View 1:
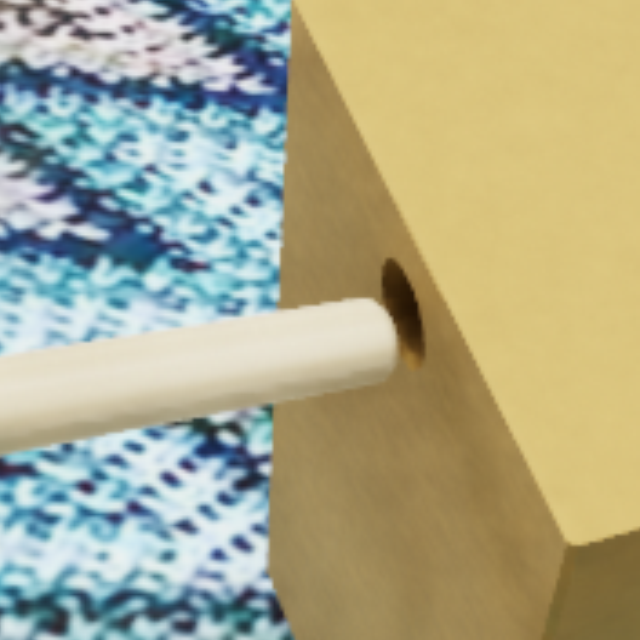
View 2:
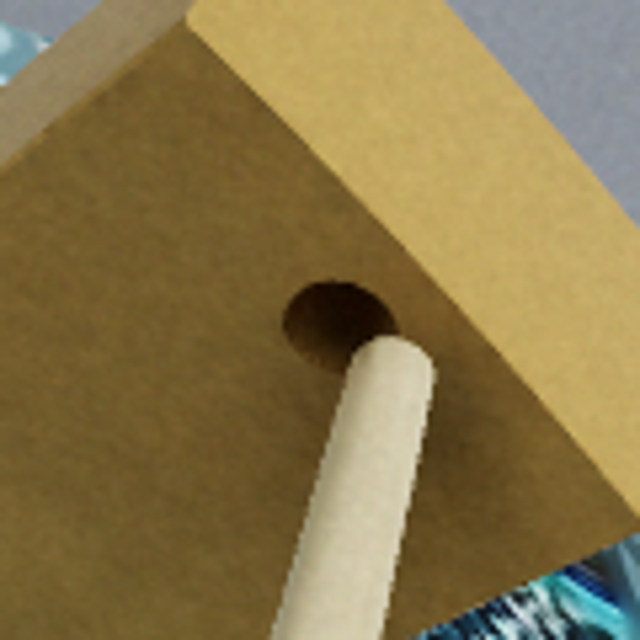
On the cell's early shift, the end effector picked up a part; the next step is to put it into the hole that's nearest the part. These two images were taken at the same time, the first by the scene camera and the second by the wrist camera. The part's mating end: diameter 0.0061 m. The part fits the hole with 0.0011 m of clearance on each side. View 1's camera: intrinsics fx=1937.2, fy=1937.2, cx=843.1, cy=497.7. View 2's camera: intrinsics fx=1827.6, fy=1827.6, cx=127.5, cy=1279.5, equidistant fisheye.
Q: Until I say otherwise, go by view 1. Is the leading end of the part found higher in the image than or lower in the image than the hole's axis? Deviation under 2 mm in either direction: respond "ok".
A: ok
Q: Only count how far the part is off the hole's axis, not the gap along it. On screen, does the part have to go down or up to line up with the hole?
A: Up
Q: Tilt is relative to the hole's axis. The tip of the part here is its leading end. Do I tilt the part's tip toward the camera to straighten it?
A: Yes.
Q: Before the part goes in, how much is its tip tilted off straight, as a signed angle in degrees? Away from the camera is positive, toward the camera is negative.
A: +2°
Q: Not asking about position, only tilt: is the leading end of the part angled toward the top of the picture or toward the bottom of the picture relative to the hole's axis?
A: down
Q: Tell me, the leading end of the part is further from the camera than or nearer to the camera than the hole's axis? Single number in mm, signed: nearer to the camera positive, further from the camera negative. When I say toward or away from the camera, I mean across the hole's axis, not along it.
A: +4.3
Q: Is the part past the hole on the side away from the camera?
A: No
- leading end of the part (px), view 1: (388, 337)
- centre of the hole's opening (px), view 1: (402, 315)
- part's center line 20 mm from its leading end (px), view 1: (94, 389)
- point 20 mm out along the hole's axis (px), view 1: (122, 376)
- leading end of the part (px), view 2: (394, 365)
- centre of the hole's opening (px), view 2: (340, 328)
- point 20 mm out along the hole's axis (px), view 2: (285, 487)
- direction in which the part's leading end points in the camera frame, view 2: [0.23, -0.85, 0.47]
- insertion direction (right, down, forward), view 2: [0.26, -0.87, 0.43]
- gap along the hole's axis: 2.7 mm
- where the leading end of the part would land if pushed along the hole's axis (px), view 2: (399, 346)
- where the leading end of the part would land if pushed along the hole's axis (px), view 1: (424, 329)
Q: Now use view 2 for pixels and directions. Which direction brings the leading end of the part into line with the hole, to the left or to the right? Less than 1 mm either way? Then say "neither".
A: left
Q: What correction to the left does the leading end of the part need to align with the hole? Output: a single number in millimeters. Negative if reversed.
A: +4.5
